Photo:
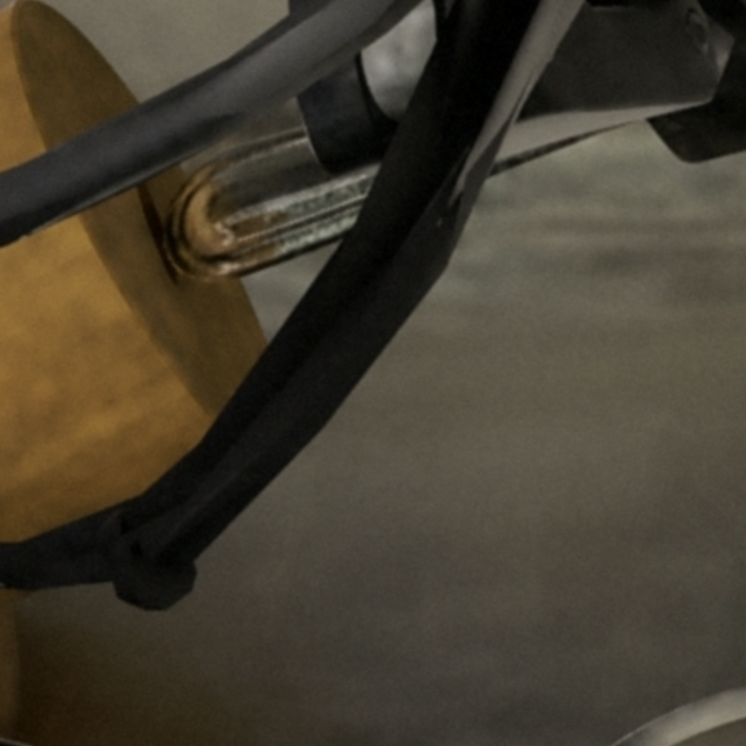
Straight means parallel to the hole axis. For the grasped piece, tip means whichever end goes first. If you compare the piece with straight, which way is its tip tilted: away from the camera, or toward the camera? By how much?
Away from the camera, 17 degrees
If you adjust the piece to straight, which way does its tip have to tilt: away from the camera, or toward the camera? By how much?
Toward the camera, 17 degrees
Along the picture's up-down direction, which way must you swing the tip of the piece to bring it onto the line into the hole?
Downward
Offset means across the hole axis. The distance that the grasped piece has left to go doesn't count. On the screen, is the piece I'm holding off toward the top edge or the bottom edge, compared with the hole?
bottom
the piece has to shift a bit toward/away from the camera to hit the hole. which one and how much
away, 3.1 mm
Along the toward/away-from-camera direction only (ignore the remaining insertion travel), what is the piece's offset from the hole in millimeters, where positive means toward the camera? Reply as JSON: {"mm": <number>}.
{"mm": 3.1}
